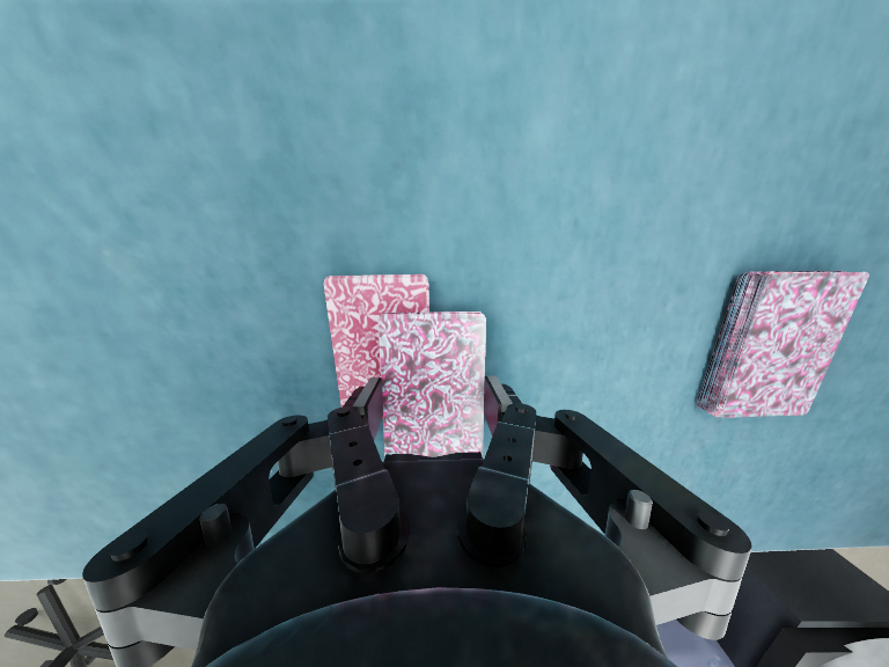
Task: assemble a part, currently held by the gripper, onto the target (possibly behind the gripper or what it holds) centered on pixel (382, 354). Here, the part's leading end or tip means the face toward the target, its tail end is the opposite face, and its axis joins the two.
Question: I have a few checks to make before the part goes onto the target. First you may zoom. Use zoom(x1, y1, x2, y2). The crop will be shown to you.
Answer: zoom(250, 270, 590, 610)
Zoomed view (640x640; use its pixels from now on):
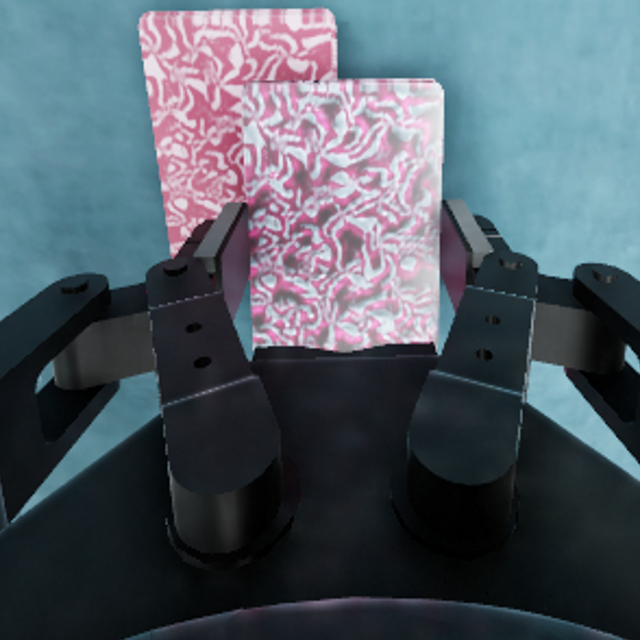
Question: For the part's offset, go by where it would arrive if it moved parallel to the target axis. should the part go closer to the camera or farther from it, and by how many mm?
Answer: closer to the camera, 9 mm
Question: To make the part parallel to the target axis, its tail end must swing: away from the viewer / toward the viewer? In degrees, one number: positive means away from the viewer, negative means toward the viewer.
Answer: 7
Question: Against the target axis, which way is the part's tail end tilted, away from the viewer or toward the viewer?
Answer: Toward
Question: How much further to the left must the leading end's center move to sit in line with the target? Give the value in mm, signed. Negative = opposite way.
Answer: 34
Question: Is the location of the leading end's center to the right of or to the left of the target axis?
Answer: Right
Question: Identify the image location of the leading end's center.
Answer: (344, 225)
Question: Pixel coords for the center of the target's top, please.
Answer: (248, 158)
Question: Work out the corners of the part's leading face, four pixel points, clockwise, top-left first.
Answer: (242, 80), (440, 78), (435, 354), (256, 360)
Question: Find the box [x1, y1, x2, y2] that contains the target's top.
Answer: [134, 12, 344, 282]
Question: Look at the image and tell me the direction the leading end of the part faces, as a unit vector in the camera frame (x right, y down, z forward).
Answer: [-0.04, -0.17, 0.99]
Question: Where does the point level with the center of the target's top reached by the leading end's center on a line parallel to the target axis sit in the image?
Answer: (344, 206)
